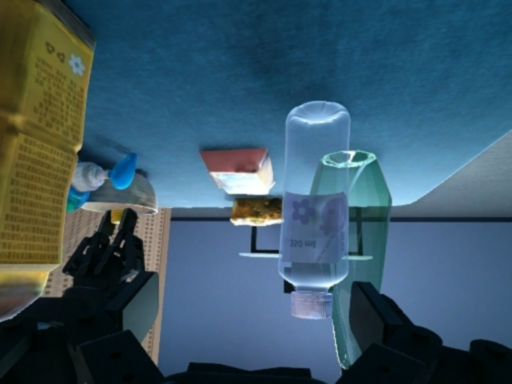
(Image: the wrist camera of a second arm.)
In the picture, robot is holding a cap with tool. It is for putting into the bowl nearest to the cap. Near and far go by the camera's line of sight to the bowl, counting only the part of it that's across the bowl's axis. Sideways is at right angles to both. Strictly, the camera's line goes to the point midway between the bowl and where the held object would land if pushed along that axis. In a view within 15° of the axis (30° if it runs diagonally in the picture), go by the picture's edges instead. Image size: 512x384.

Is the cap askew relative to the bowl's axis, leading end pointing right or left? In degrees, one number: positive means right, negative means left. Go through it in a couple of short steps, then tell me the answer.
Leading end at (122, 211)
10 mm back along its center line: (122, 217)
If it were straight, that would be at (121, 217)
The difference has a component of 0.4 px right
At about 0.69 px/mm, that's 0.4 / 0.69 = 0.6 mm
Its back end leans asin(0.6 / 10) = 3° that way, so its leading end points left
Answer: -3
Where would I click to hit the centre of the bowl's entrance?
(118, 209)
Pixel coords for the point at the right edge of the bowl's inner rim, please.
(156, 212)
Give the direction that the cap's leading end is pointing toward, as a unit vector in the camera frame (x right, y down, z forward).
[-0.04, -0.97, 0.24]
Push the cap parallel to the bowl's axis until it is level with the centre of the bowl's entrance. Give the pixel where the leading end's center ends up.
(122, 210)
